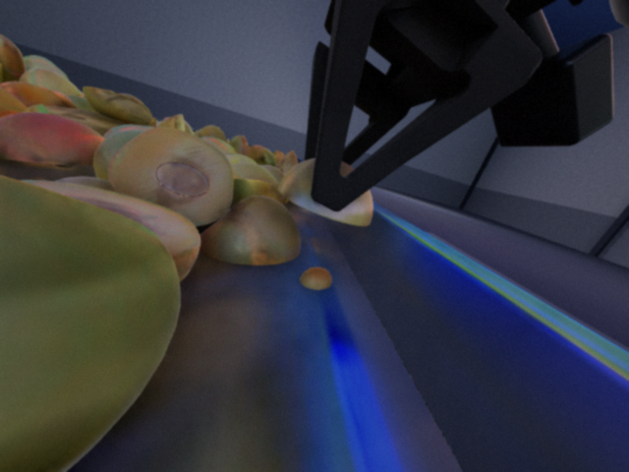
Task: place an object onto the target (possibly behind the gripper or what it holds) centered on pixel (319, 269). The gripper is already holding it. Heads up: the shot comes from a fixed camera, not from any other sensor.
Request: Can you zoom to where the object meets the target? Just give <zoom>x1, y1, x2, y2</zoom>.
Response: <zoom>260, 130, 430, 300</zoom>
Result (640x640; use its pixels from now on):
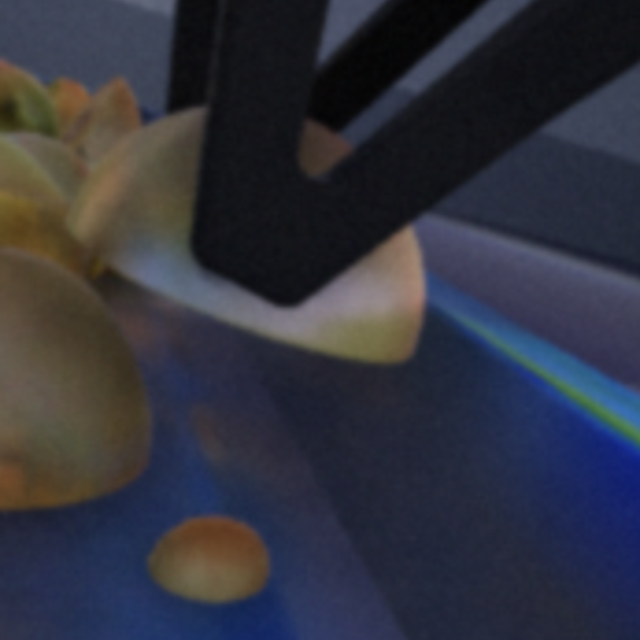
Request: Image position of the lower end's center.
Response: [239, 285]
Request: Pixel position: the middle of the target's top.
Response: [223, 526]
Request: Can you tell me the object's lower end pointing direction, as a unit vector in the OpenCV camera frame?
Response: [-0.34, 0.88, 0.33]
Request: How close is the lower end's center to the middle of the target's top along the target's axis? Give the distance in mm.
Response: 40.0 mm
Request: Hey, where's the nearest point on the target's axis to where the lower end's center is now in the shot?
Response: [294, 304]
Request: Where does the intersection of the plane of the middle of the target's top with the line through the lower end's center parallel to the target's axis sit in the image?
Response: [174, 505]
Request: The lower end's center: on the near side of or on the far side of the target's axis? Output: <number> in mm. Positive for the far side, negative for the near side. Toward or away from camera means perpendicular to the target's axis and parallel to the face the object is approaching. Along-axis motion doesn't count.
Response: 1.8
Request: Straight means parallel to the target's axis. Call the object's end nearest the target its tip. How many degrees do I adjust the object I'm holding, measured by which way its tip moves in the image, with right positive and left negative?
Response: 5°
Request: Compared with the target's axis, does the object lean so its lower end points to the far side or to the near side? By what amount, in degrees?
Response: 1 degree to the near side
